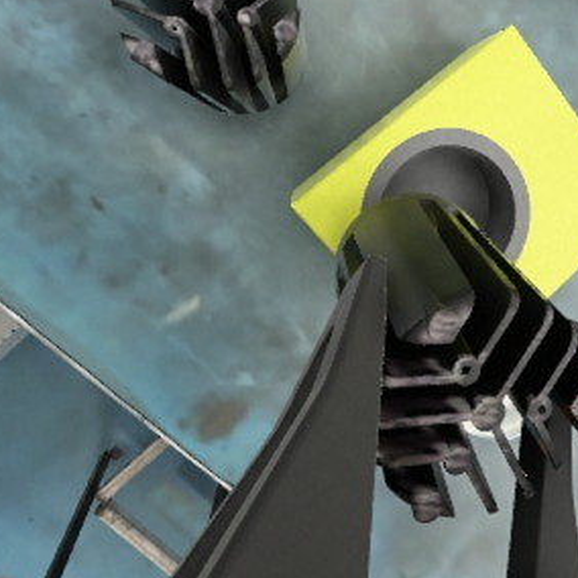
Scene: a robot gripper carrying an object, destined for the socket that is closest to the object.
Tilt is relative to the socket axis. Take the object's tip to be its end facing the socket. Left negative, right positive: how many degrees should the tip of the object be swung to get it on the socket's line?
-2°
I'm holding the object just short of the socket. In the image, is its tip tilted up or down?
Up
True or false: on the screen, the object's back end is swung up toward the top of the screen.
False
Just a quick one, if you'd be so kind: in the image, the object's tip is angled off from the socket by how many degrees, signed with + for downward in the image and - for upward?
-6°
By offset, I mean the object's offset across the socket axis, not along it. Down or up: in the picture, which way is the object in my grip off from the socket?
down
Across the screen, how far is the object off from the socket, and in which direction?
16.0 mm to the left
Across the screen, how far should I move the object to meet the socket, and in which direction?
16.0 mm to the right
